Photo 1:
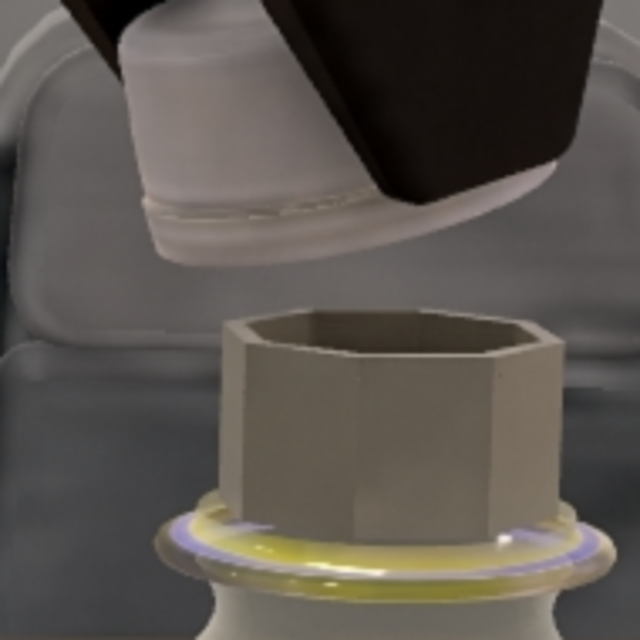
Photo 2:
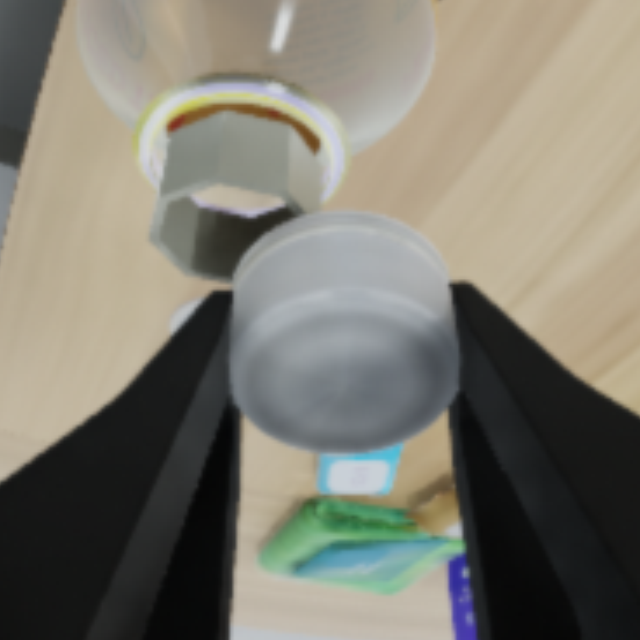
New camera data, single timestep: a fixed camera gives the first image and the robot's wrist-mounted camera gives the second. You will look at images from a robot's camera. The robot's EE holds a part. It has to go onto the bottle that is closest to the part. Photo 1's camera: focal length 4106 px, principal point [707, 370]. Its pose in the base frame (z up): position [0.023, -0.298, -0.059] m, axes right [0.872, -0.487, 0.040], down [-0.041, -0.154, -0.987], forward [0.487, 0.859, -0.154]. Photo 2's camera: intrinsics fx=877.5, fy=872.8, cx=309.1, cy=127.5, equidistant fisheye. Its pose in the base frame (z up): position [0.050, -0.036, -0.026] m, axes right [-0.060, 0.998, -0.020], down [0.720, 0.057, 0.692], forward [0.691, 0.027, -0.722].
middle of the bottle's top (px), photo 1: [392, 331]
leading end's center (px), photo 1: [356, 202]
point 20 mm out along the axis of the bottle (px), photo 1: [400, 44]
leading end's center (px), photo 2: [341, 301]
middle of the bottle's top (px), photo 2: [233, 236]
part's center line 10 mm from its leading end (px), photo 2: [343, 351]
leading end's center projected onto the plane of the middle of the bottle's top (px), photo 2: [341, 259]
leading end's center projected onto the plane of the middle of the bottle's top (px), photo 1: [353, 299]

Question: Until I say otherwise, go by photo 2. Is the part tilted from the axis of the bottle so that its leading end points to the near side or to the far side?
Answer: far side

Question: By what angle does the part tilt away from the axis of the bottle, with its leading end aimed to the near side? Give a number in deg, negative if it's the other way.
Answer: -15

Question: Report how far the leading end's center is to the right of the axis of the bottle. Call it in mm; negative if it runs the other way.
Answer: 15.0

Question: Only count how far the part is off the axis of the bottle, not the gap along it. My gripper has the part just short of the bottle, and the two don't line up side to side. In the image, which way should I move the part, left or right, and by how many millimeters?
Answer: Left, 15.0 mm

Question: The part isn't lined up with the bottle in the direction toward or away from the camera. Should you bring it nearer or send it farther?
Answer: Nearer

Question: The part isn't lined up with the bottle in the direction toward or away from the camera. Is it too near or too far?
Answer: Too far
